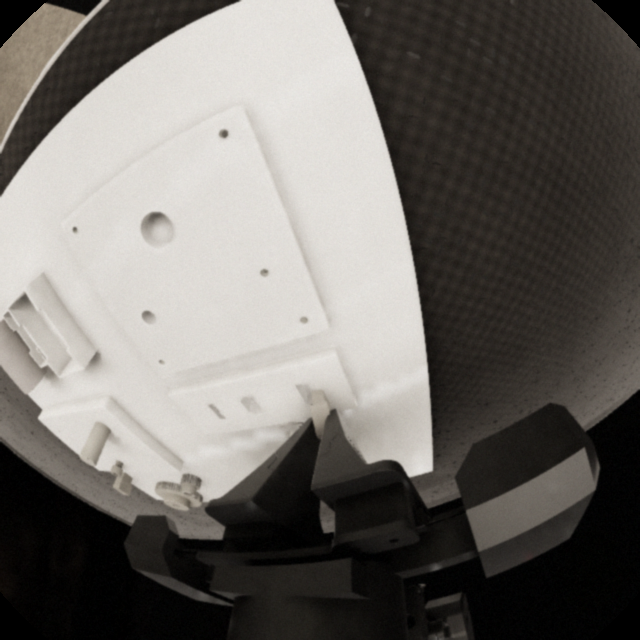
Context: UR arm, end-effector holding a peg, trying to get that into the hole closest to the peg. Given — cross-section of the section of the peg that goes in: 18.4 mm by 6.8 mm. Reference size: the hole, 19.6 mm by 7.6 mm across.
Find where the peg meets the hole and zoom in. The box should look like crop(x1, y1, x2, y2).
crop(280, 340, 380, 440)
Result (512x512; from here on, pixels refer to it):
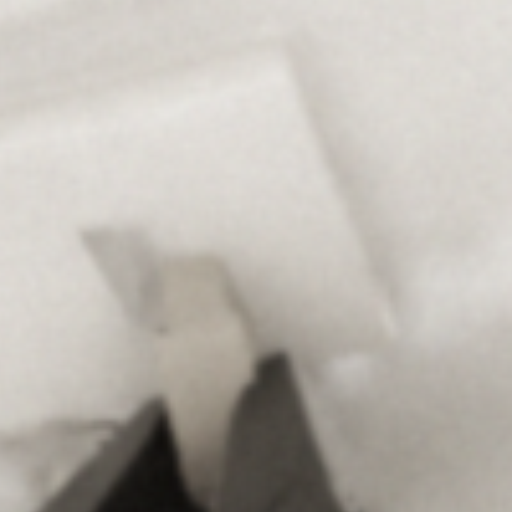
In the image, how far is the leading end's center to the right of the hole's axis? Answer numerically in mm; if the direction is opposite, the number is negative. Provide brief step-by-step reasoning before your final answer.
Leading end at (210, 298), hole at (137, 278)
Gap along the axis ≈ 4.1 mm
Pushed straight in, it lands at (209, 271)
Its miss has a component of 71.7 px to the right
Scale that way ≈ 8.57 px/mm
Offset = 71.7 / 8.57 = 8.4 mm
So: 8.4
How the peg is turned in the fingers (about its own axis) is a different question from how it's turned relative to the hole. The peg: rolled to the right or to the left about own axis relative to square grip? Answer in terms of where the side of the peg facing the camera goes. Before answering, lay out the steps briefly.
Across its leading end, its midline runs from (182, 305) to (239, 291)
Square in the fingers, that would run from (184, 308) to (236, 288)
So it's rolled about 12° to the right
So: Right
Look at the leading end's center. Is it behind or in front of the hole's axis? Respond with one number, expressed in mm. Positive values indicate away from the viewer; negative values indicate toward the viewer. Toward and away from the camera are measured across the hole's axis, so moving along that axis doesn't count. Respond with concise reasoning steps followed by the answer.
Leading end at (210, 298), hole at (137, 278)
Gap along the axis ≈ 4.1 mm
Pushed straight in, it lands at (209, 271)
Its miss has a component of 5.4 px toward the viewer
Scale that way ≈ 5.51 px/mm
Offset = 5.4 / 5.51 = 1.0 mm
So: -1.0
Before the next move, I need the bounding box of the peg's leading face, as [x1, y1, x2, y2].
[159, 250, 258, 342]
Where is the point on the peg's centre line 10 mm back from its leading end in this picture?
(222, 373)
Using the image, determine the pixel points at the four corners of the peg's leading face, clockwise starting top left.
(159, 265), (218, 250), (258, 328), (203, 342)
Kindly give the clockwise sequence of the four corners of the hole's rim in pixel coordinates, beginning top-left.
(76, 233), (139, 218), (195, 320), (136, 333)
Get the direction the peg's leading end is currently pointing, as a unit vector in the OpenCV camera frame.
[-0.13, -0.66, 0.74]
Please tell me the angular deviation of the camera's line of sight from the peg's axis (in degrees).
58°
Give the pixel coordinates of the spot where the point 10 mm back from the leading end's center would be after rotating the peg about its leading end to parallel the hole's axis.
(213, 367)
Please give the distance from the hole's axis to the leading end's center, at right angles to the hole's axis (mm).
8.4 mm
